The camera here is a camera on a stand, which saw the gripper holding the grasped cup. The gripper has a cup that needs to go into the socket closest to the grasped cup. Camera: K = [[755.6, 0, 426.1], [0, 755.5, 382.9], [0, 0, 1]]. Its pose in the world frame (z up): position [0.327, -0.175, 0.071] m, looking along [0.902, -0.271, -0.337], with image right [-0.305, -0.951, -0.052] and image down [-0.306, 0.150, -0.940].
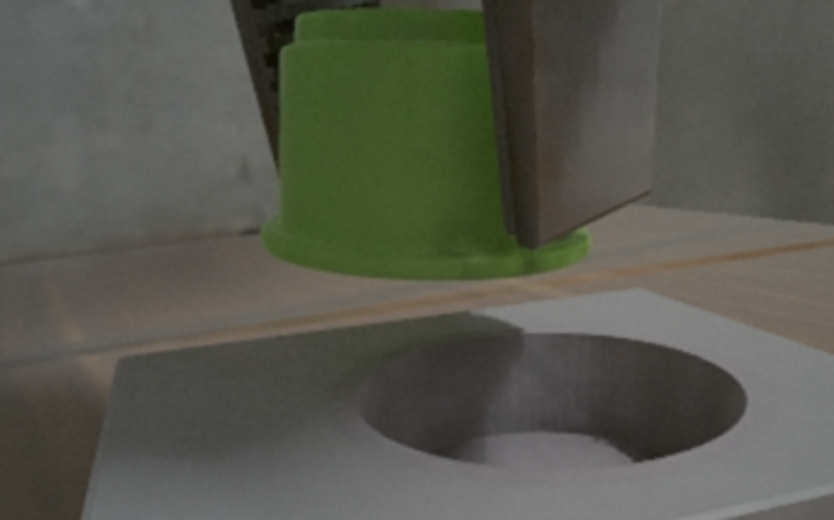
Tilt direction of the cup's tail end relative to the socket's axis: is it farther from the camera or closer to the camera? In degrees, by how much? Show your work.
If it were straight, the cup would be seen about 81° from end-on
It's seen about 79° from end-on
Its tail end leans 81 - 79 = 2° closer to the camera, so its leading end points farther from the camera
Answer: closer, 2°
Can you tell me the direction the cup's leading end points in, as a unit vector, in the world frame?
[0.05, 0.06, -1.00]
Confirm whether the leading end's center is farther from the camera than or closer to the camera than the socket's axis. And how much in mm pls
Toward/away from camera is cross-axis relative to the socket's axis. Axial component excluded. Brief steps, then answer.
Leading end at [425, 243], socket at [543, 385]
Gap along the axis ≈ 17.8 mm
Pushed straight in, it lands at [431, 352]
Its miss has a component of 35.6 px farther from the camera
Scale that way ≈ 2.11 px/mm
Offset = 35.6 / 2.11 = 16.9 mm
Answer: farther, 16.9 mm
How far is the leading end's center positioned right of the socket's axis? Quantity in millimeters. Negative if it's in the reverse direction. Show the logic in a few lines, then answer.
Leading end at [425, 243], socket at [543, 385]
Gap along the axis ≈ 17.8 mm
Pushed straight in, it lands at [431, 352]
Its miss has a component of 110.8 px left
Scale that way ≈ 6.6 px/mm
Offset = 110.8 / 6.6 = 16.8 mm
Answer: -16.8
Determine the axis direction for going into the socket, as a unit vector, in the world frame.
[0.00, 0.00, -1.00]
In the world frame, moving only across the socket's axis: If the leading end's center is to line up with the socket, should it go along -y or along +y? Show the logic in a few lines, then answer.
Move right ≈ 16.8 mm, along [-0.36, -0.93, 0.00]
Move farther from the camera ≈ -16.8 mm, along [0.93, -0.36, 0.00]
y: 16.8 × -0.93 + -16.8 × -0.36 = -9.6 mm
Answer: -y
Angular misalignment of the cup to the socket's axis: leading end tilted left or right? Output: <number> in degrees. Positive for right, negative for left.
-4
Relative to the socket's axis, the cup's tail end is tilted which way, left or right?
right
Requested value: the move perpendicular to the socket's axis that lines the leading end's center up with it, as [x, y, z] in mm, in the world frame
[-21.8, -9.5, 0.0]
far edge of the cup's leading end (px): [434, 218]
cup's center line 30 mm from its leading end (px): [430, 31]
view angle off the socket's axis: 70°
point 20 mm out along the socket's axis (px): [543, 242]
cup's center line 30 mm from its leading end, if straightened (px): [414, 32]
